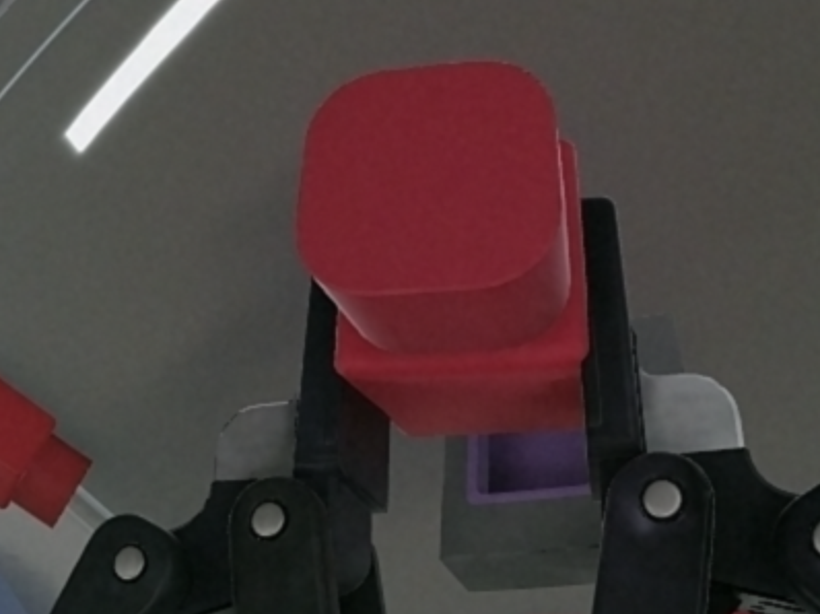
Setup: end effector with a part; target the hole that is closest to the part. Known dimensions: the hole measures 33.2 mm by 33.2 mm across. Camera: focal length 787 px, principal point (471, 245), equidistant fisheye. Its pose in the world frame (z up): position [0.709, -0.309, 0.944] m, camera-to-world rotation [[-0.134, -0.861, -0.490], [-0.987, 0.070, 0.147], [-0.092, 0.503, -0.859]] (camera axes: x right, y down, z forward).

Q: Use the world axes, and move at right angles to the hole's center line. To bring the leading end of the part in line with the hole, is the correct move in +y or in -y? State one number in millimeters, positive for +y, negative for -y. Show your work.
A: Move right ≈ 4.8 mm, along [0.17, -0.95, -0.26]
Move away from the camera ≈ 8.0 mm, along [0.28, 0.30, -0.91]
y: 4.8 × -0.95 + 8.0 × 0.3 = -2.2 mm
=> -2.2
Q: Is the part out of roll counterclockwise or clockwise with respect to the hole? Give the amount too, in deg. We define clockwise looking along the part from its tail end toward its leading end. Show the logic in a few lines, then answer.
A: Across its leading end, its midline runs from (404, 347) to (588, 336)
Matched to the hole, that would run from (404, 350) to (588, 334)
So it's rolled about 2° clockwise
=> 2 degrees clockwise
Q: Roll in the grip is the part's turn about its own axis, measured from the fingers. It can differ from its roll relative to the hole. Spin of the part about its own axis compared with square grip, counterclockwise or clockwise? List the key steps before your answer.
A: Across its leading end, its midline runs from (404, 347) to (588, 336)
Square in the fingers, that would run from (404, 350) to (588, 334)
So it's rolled about 2° clockwise
=> Clockwise
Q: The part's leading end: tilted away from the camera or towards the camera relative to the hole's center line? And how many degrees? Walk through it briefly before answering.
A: If it were straight, the part would be seen about 36° from end-on
It's seen about 20° from end-on
Its tail end leans 36 - 20 = 16° towards the camera, so its leading end points away from the camera
=> 16 degrees away
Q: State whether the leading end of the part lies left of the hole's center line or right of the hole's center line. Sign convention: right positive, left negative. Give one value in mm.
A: -4.8
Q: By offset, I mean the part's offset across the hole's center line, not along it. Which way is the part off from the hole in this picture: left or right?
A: left
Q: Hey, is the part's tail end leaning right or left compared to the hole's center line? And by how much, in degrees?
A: 0 degrees
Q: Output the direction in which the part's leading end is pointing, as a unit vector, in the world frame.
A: [-0.83, 0.01, -0.56]
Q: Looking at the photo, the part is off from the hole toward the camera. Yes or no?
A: Yes
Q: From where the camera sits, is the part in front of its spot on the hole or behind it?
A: in front
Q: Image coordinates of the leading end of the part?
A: (495, 342)
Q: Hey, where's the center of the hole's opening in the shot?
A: (550, 420)
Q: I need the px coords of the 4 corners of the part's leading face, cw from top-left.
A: (406, 264), (582, 251), (594, 428), (402, 437)
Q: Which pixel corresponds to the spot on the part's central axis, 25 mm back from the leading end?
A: (472, 286)
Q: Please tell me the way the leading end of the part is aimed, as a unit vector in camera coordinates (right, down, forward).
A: [0.16, 0.43, 0.89]
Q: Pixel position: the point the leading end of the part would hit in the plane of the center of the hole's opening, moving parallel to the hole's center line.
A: (540, 457)
